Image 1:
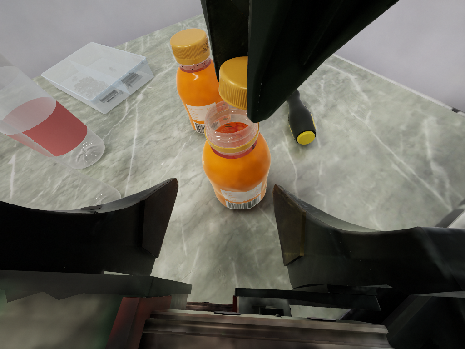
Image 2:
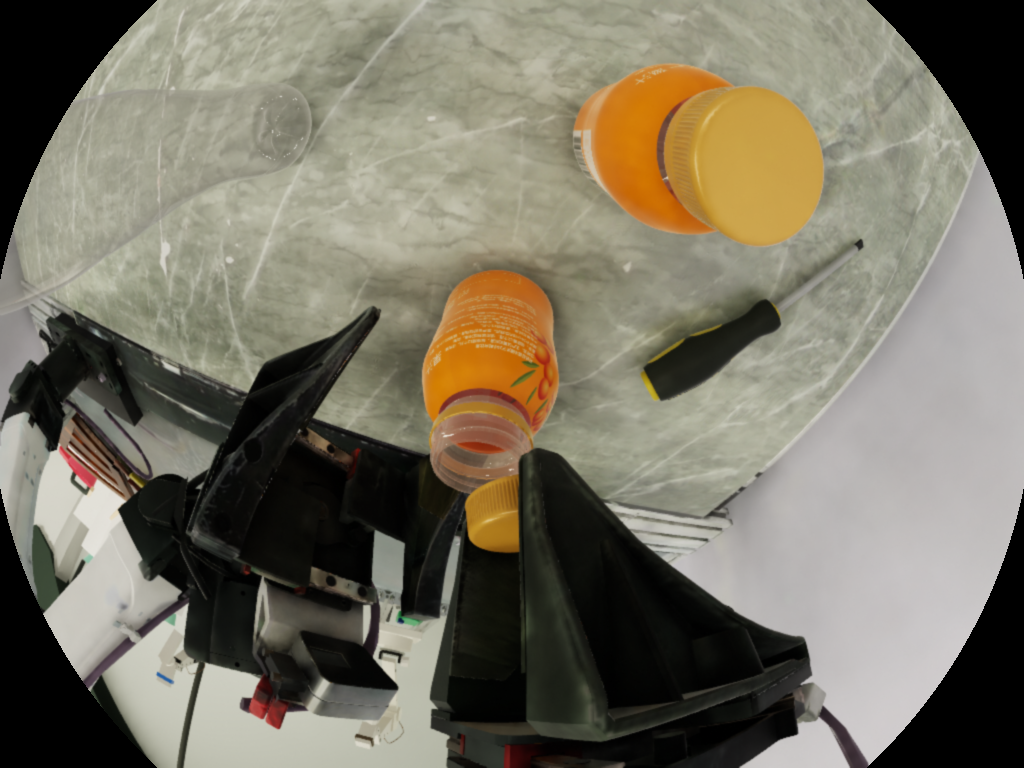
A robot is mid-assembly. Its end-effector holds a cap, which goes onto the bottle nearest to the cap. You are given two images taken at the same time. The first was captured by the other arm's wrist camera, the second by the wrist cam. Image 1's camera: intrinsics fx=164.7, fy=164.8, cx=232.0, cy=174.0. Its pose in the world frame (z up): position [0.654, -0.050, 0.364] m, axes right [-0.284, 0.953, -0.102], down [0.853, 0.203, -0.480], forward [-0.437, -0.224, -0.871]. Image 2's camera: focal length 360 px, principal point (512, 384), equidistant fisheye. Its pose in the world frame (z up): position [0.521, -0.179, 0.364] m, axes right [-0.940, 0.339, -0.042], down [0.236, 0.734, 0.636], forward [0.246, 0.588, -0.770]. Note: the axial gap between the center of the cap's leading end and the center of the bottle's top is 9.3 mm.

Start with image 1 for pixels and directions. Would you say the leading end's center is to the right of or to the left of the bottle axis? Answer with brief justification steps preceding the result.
Leading end at (249, 91), bottle at (229, 115)
Gap along the axis ≈ 9.3 mm
Pushed straight on, it lands at (250, 104)
Its miss has a component of 21.0 px right
Scale that way ≈ 1.46 px/mm
Offset = 21.0 / 1.46 = 14.4 mm
Answer: Right
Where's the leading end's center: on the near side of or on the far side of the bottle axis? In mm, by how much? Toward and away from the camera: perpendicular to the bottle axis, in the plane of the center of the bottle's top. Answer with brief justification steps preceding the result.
Image 1: leading end at (249, 91), bottle at (229, 115)
Image 2: leading end at (521, 501), bottle at (477, 470)
Let g be the gap along the axis, d the offset away from image 1's camera, and s the offset to the right in image 1
s ≈ 14.4 mm
In image 1 it looks 12.4 mm out along the axis: 0.75 g + 0.66 d - 0.05 s = 12.4
In image 2 it looks 9.4 mm out along the axis: 0.81 g - 0.43 d + 0.41 s = 9.4
Solving: g = 9.3 mm, d = 9.3 mm
Answer: 9.3 mm to the far side
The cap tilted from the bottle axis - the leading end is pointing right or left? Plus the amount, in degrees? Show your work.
Leading end at (249, 91)
10 mm back along its center line: (252, 75)
If it were straight, that would be at (249, 76)
The difference has a component of 3.0 px right
At about 1.69 px/mm, that's 3.0 / 1.69 = 1.8 mm
Its tail end leans asin(1.8 / 10) = 10° that way, so its leading end points left
Answer: 10° left
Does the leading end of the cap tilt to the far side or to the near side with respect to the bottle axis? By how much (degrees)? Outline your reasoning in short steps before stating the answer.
Leading end at (249, 91)
10 mm back along its center line: (252, 75)
If it were straight, that would be at (249, 76)
The difference has a component of 0.8 px to the far side
At about 0.99 px/mm, that's 0.8 / 0.99 = 0.8 mm
Its tail end leans asin(0.8 / 10) = 5° that way, so its leading end points to the near side
Answer: 5° to the near side
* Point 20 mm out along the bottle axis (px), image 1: (225, 87)
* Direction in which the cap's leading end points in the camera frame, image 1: [-0.07, 0.55, 0.83]
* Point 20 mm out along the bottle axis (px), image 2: (471, 517)
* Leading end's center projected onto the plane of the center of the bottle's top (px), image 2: (522, 480)
